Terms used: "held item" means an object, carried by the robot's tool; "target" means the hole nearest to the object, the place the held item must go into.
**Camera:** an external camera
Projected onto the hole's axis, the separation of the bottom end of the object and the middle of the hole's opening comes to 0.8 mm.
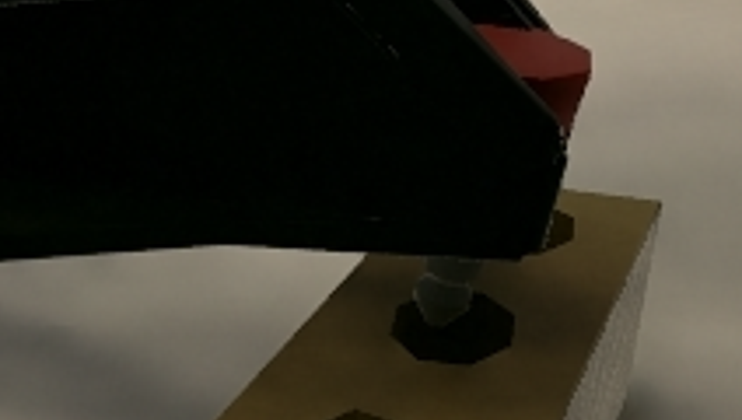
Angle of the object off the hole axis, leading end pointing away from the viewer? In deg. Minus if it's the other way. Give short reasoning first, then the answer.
If it were straight, the object would be seen about 51° from end-on
It's seen about 50° from end-on
Its upper end leans 51 - 50 = 1° toward the viewer, so its leading end points away from the viewer
Final answer: 1

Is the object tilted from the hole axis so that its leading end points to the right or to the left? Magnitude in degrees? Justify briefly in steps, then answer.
Leading end at (435, 321)
30 mm back along its center line: (511, 65)
If it were straight, that would be at (426, 61)
The difference has a component of 84.5 px to the right
At about 12.16 px/mm, that's 84.5 / 12.16 = 6.9 mm
Its upper end leans asin(6.9 / 30) = 13° that way, so its leading end points to the left
Final answer: left, 13°

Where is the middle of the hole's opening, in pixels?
(451, 324)

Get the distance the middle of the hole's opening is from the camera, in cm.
8.2 cm

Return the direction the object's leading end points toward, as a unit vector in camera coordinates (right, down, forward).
[-0.02, 0.77, 0.64]

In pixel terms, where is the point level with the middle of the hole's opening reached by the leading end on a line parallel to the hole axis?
(435, 326)
